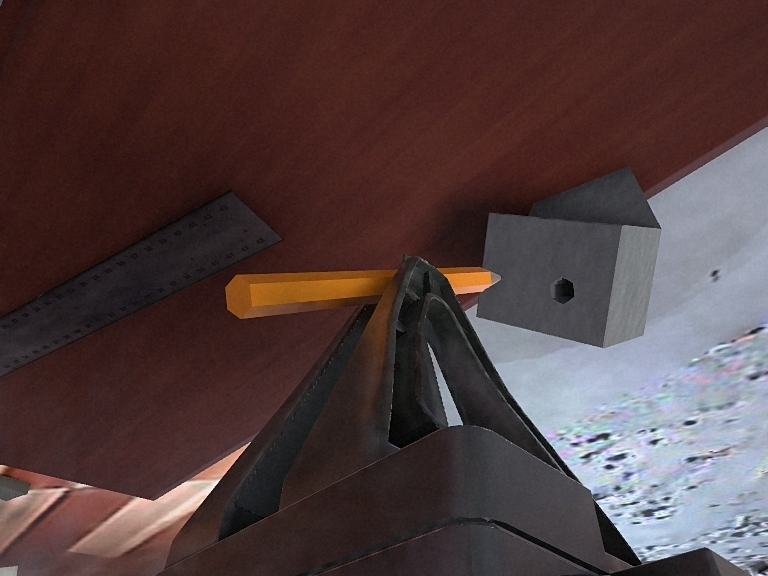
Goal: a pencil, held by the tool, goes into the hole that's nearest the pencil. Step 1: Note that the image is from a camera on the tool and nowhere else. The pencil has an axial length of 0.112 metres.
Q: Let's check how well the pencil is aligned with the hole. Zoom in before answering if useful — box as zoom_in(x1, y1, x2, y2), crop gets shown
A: zoom_in(410, 140, 620, 350)
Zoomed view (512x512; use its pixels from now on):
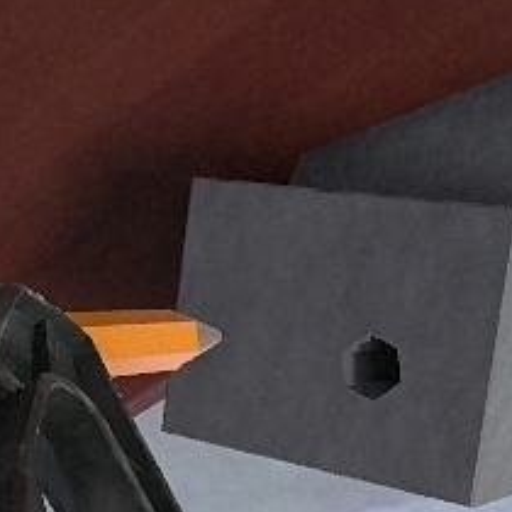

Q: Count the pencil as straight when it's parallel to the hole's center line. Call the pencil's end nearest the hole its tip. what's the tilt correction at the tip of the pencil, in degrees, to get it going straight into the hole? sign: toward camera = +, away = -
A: +6°

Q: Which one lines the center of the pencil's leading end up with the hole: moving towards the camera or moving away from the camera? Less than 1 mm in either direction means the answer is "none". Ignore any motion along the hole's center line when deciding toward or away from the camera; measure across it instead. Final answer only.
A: towards

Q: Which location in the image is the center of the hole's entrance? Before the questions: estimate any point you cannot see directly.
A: (370, 367)

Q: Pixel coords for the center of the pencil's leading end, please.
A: (228, 335)

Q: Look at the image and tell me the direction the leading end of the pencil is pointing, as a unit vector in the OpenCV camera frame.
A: [0.59, -0.05, 0.80]

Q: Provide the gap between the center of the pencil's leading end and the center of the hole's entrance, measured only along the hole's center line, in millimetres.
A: 28.7

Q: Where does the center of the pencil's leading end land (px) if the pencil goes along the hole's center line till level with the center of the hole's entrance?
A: (323, 329)

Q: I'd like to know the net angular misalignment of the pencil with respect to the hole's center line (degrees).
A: 6
